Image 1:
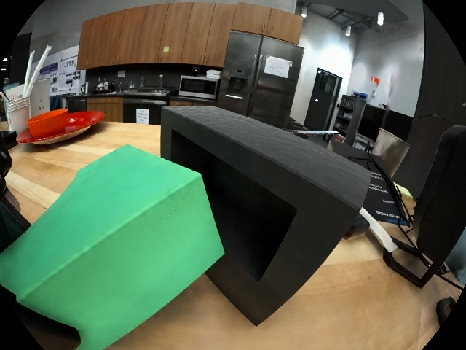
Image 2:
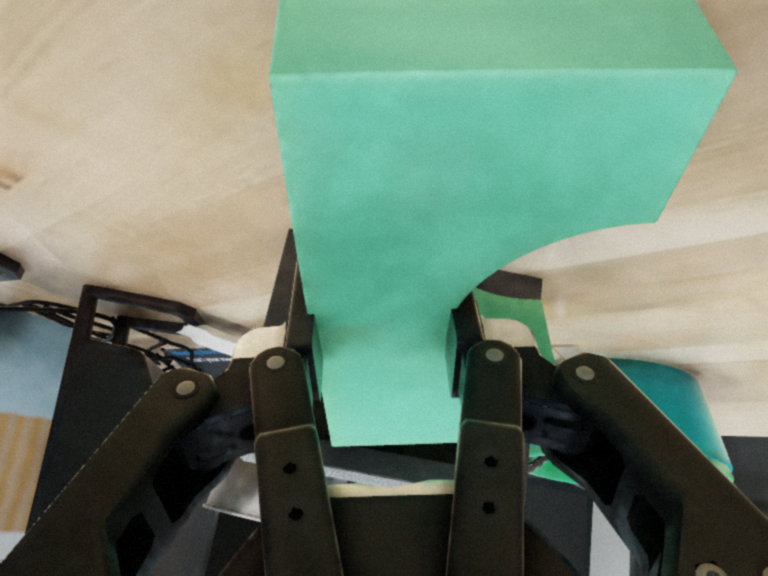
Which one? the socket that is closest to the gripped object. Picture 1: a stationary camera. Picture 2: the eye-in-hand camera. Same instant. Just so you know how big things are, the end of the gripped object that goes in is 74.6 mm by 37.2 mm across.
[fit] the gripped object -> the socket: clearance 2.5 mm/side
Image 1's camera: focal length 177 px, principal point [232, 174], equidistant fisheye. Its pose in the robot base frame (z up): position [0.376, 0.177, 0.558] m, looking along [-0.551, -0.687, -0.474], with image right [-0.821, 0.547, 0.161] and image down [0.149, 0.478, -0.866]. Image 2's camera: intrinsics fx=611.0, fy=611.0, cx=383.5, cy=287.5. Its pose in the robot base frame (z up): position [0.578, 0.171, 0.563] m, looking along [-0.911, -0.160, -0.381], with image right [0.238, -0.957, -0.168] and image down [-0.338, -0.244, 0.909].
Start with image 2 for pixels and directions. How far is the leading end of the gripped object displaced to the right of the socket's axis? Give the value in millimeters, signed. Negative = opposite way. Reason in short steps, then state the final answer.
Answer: Leading end at [431, 396], socket at [387, 396]
Gap along the axis ≈ 15.0 mm
Pushed straight in, it lands at [425, 404]
Its miss has a component of 37.9 px to the right
Scale that way ≈ 2.5 px/mm
Offset = 37.9 / 2.5 = 15.2 mm
Answer: +15.2
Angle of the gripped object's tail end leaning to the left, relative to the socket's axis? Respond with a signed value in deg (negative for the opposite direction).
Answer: +5
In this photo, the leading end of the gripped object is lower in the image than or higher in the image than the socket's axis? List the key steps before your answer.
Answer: Leading end at [431, 396], socket at [387, 396]
Gap along the axis ≈ 15.0 mm
Pushed straight in, it lands at [425, 404]
Its miss has a component of 7.1 px toward the bottom of the picture
Scale that way ≈ 2.51 px/mm
Offset = 7.1 / 2.51 = 2.8 mm
Answer: Lower
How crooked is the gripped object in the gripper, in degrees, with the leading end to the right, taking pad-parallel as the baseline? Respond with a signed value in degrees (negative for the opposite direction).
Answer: -1
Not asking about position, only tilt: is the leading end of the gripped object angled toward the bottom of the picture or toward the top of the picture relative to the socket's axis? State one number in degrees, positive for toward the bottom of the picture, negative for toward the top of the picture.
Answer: +14
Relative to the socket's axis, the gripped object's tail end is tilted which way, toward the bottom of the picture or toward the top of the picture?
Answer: Up
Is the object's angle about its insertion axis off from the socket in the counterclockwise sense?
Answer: Yes.
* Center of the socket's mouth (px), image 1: [206, 196]
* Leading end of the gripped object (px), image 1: [163, 187]
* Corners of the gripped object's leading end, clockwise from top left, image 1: [128, 143], [202, 172], [225, 253], [148, 192]
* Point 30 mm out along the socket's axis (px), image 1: [144, 217]
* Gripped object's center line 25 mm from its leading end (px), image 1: [118, 215]
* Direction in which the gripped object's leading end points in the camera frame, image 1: [0.66, -0.47, 0.59]
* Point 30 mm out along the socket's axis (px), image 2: [396, 379]
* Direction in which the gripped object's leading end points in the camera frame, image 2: [-0.01, 0.59, 0.81]
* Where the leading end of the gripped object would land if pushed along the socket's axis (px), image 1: [189, 179]
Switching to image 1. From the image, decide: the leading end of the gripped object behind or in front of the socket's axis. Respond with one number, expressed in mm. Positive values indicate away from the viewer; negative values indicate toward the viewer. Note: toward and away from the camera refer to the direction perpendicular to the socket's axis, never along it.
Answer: +11.8
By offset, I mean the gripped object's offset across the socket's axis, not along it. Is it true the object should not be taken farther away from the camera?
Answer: Yes
